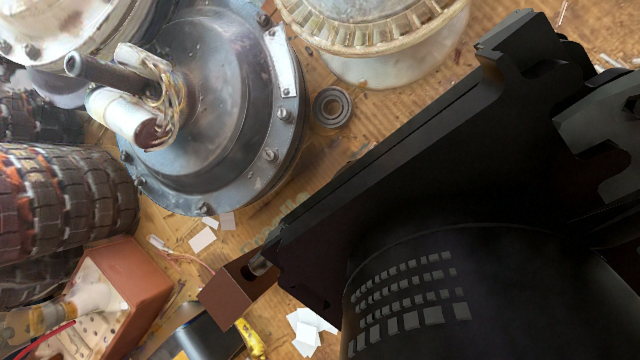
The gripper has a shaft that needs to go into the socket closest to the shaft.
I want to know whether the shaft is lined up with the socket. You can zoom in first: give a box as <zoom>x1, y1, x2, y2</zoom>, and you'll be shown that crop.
<zoom>200, 220, 300, 320</zoom>
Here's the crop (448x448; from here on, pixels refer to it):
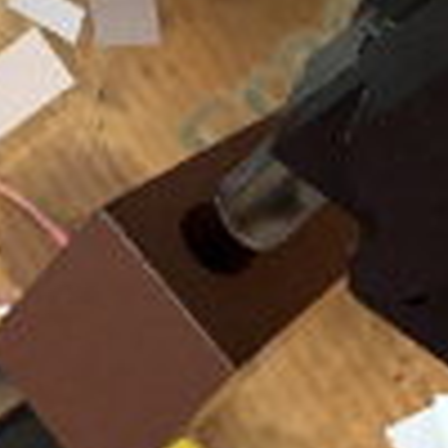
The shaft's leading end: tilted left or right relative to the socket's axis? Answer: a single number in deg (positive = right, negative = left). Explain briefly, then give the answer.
Leading end at (243, 219)
10 mm back along its center line: (280, 184)
If it were straight, that would be at (278, 181)
The difference has a component of 3.9 px right
At about 6.0 px/mm, that's 3.9 / 6.0 = 0.6 mm
Its rear end leans asin(0.6 / 10) = 3° that way, so its leading end points left
So: -3
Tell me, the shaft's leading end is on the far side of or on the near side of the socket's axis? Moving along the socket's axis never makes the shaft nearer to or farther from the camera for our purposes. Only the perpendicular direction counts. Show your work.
Leading end at (243, 219), socket at (218, 238)
Gap along the axis ≈ 11.1 mm
Pushed straight in, it lands at (205, 260)
Its miss has a component of 25.4 px to the near side
Scale that way ≈ 3.99 px/mm
Offset = 25.4 / 3.99 = 6.4 mm
So: Near side
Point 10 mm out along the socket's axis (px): (251, 202)
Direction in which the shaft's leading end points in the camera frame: [-0.69, 0.67, 0.26]
